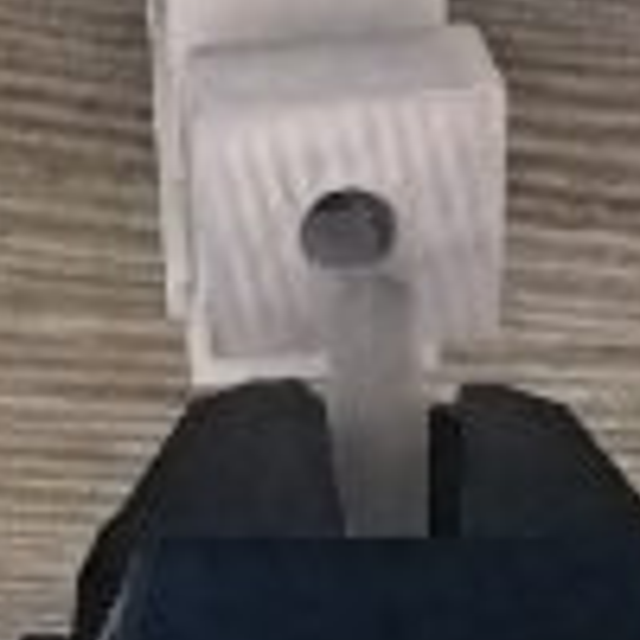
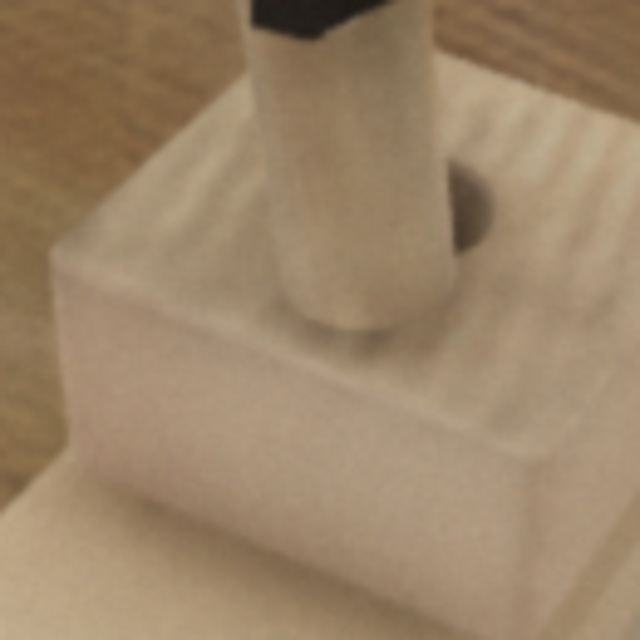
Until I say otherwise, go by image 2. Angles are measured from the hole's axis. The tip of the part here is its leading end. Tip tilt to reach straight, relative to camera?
3° away from the camera.
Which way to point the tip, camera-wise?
Away from the camera.
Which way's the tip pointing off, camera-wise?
Toward the camera.
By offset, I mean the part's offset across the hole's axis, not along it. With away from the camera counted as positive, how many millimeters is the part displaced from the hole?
-9 mm
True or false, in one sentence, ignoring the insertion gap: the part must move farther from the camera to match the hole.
True, it must move farther from the camera.
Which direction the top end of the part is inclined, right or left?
It is inclined to the left.
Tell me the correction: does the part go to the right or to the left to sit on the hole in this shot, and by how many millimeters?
To the right, 2 millimeters
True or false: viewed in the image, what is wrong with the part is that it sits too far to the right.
False
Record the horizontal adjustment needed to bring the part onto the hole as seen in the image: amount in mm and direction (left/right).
2 mm right
